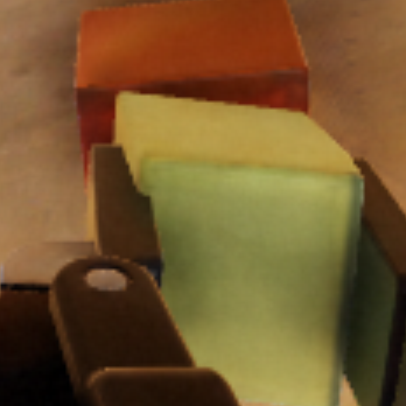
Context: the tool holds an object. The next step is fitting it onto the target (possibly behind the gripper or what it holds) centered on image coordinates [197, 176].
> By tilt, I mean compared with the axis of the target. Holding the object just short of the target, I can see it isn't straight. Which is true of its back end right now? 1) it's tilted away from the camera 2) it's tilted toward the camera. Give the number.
2
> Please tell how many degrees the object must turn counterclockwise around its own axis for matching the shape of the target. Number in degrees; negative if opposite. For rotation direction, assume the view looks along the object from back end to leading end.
9
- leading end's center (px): x=204, y=199
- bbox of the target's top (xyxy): [69, 65, 317, 275]
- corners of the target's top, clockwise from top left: x=69, y=87, x=310, y=65, x=317, y=259, x=95, y=275
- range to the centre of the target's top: 18.3 cm
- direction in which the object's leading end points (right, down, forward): [0.11, -0.21, 0.97]
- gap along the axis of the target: 6.4 mm
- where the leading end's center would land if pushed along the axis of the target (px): x=200, y=176
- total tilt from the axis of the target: 13 deg
